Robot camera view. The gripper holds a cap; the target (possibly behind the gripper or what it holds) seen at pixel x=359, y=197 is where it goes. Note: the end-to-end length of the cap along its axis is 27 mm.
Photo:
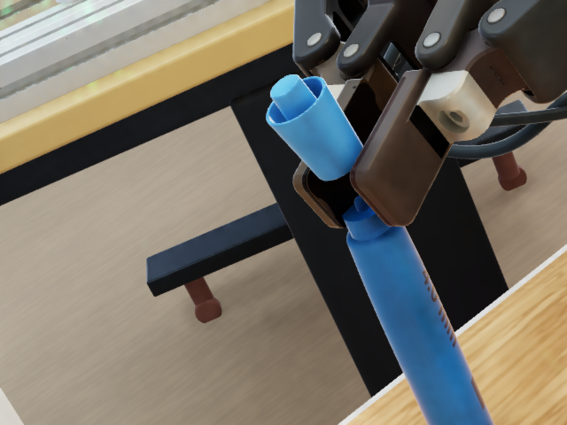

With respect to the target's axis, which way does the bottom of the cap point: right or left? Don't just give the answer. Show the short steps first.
Bottom at (340, 161)
20 mm back along its center line: (299, 106)
If it were straight, that would be at (311, 96)
The difference has a component of 14.7 px left
At about 3.96 px/mm, that's 14.7 / 3.96 = 3.7 mm
Its back end leans asin(3.7 / 20) = 11° that way, so its bottom points right
Final answer: Right
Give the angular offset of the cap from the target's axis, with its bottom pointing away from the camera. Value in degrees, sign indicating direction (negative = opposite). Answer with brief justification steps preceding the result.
If it were straight, the cap would be seen about 64° from end-on
It's seen about 60° from end-on
Its back end leans 64 - 60 = 4° closer to the camera, so its bottom points farther from the camera
Final answer: 4
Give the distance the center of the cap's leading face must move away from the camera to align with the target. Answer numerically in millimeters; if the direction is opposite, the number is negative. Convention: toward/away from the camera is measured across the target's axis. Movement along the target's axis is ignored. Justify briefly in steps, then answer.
Bottom at (340, 161), target at (359, 197)
Gap along the axis ≈ 13.0 mm
Pushed straight on, it lands at (359, 202)
Its miss has a component of 4.3 px closer to the camera
Scale that way ≈ 1.73 px/mm
Offset = 4.3 / 1.73 = 2.5 mm
Final answer: 2.5
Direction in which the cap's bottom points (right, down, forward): [0.54, 0.68, 0.50]
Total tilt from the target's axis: 12°
